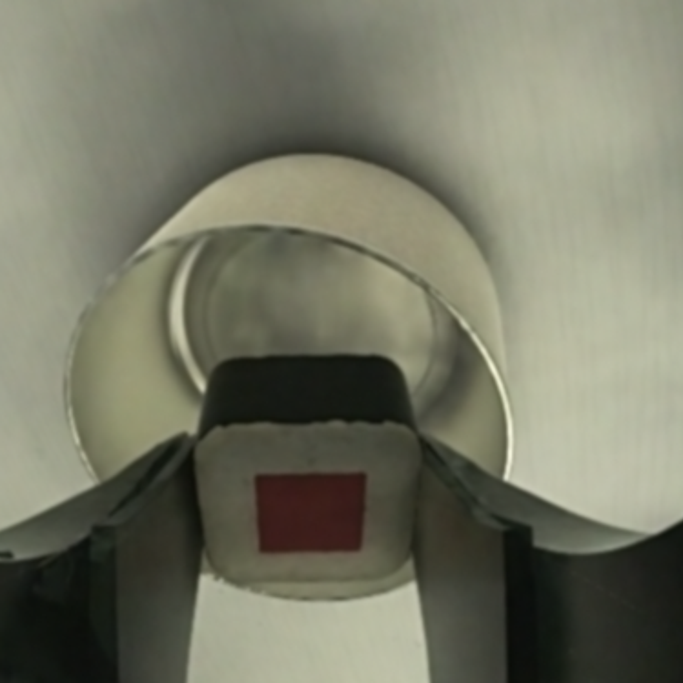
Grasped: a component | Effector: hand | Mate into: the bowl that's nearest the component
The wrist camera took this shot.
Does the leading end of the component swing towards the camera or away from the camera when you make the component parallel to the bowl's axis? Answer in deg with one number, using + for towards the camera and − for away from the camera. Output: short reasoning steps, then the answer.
Leading end at (306, 435)
20 mm back along its center line: (308, 495)
If it were straight, that would be at (287, 494)
The difference has a component of 4.6 px towards the camera
At about 3.69 px/mm, that's 4.6 / 3.69 = 1.2 mm
Its back end leans asin(1.2 / 20) = 3° that way, so its leading end points away from the camera
Answer: 3
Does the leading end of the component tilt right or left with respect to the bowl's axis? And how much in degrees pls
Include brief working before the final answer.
Leading end at (306, 435)
20 mm back along its center line: (308, 495)
If it were straight, that would be at (287, 494)
The difference has a component of 19.9 px right
At about 5.07 px/mm, that's 19.9 / 5.07 = 3.9 mm
Its back end leans asin(3.9 / 20) = 11° that way, so its leading end points left
Answer: left, 11°
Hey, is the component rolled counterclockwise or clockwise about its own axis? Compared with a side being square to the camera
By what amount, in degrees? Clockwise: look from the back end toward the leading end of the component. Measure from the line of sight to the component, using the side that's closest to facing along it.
clockwise, 1°
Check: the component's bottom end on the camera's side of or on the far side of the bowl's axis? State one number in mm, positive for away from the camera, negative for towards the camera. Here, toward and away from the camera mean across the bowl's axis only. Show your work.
Leading end at (306, 435), bowl at (275, 449)
Gap along the axis ≈ 8.9 mm
Pushed straight in, it lands at (313, 412)
Its miss has a component of 48.2 px towards the camera
Scale that way ≈ 3.31 px/mm
Offset = 48.2 / 3.31 = 14.6 mm
Answer: -14.6
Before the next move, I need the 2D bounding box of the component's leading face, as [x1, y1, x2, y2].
[202, 349, 409, 506]
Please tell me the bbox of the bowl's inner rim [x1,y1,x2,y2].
[68, 231, 504, 598]
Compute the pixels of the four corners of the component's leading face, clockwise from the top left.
(202, 353), (409, 349), (394, 504), (218, 506)
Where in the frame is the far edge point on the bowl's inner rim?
(230, 583)
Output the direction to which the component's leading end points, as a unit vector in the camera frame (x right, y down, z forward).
[0.02, -0.56, 0.83]
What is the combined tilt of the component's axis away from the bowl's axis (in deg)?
12°
